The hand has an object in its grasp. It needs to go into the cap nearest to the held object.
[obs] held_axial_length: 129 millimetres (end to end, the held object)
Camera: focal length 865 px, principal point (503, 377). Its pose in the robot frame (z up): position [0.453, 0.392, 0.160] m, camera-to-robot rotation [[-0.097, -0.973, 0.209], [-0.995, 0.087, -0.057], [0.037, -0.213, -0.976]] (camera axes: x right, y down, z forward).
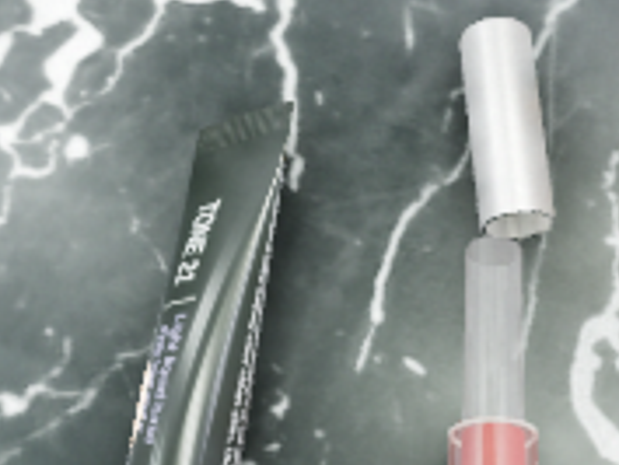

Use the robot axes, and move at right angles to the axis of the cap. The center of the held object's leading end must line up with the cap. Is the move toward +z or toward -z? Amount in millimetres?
1.8 mm +z
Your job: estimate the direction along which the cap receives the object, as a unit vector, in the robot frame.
[1.00, 0.01, 0.00]
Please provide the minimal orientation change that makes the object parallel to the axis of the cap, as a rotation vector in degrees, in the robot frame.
[0, -13, 6]
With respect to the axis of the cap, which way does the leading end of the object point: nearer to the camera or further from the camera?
Further
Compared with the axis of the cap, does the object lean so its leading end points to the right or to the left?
Right
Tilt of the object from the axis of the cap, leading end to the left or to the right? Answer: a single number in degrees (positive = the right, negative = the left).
+5
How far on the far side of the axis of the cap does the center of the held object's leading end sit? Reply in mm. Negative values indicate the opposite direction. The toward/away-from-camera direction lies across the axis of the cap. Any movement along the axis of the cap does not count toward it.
+1.4
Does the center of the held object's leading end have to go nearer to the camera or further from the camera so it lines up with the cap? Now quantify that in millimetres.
1.4 mm nearer
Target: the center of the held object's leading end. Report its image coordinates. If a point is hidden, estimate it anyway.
(493, 251)
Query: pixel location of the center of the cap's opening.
(517, 225)
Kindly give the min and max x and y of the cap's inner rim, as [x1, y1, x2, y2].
[486, 213, 549, 237]
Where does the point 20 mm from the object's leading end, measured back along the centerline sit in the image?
(493, 346)
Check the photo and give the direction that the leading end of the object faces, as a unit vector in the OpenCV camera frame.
[0.00, -0.90, 0.43]
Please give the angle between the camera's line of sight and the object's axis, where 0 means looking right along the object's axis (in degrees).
56
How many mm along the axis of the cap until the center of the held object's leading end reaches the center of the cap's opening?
4.0 mm
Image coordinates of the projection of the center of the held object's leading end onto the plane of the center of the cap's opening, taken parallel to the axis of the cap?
(491, 231)
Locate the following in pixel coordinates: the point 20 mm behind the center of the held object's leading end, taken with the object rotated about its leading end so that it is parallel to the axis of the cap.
(505, 354)
